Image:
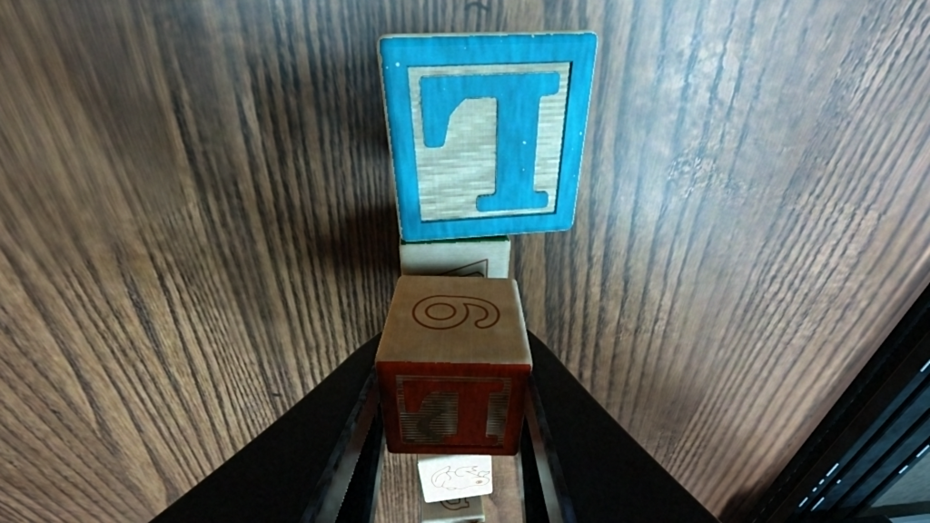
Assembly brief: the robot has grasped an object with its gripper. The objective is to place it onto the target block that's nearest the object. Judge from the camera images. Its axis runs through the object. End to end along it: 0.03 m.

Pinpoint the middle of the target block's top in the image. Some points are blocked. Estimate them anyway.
(455, 289)
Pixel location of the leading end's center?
(456, 320)
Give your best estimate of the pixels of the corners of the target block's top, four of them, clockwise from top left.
(398, 244), (512, 239), (504, 327), (405, 333)
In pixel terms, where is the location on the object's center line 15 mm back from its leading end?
(455, 361)
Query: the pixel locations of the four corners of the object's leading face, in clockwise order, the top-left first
(398, 272), (516, 275), (507, 360), (405, 358)
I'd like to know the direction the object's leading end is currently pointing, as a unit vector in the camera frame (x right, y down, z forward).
[0.01, -0.51, 0.86]
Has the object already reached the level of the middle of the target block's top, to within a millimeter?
no
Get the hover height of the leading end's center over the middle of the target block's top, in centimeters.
0.7
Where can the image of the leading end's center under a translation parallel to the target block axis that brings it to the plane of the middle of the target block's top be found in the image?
(454, 304)
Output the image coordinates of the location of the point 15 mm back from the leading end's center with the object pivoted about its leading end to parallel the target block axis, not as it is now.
(462, 360)
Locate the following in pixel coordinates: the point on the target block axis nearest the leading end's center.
(458, 304)
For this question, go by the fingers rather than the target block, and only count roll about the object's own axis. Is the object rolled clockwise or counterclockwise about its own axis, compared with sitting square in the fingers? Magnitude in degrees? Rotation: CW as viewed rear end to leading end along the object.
0 degrees
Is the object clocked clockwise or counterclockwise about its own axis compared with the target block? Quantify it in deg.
1 degree clockwise
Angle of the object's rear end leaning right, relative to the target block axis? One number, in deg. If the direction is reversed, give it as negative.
-7
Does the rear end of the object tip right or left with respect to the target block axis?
left
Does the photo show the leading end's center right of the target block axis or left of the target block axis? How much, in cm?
0.1 cm left
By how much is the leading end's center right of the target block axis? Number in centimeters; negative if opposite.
-0.1
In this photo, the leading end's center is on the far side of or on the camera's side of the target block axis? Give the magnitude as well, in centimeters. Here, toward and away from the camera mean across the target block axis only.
0.5 cm to the far side
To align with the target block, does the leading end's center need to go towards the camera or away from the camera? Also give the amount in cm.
0.5 cm towards
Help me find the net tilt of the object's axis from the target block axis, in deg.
7
